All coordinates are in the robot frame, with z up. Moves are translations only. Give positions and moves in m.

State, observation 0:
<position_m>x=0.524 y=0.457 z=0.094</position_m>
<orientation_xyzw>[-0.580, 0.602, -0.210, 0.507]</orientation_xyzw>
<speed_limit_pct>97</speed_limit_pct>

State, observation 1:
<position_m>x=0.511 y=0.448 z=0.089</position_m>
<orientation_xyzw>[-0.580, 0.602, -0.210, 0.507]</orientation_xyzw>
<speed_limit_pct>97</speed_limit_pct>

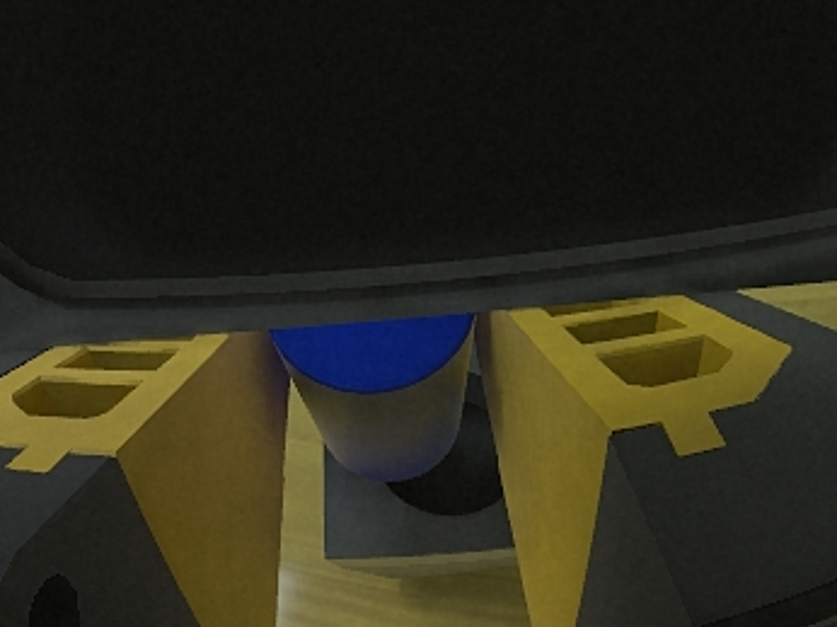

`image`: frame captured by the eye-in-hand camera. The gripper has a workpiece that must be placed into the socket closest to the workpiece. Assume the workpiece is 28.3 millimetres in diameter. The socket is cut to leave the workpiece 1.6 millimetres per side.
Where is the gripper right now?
x=0.511 y=0.448 z=0.089
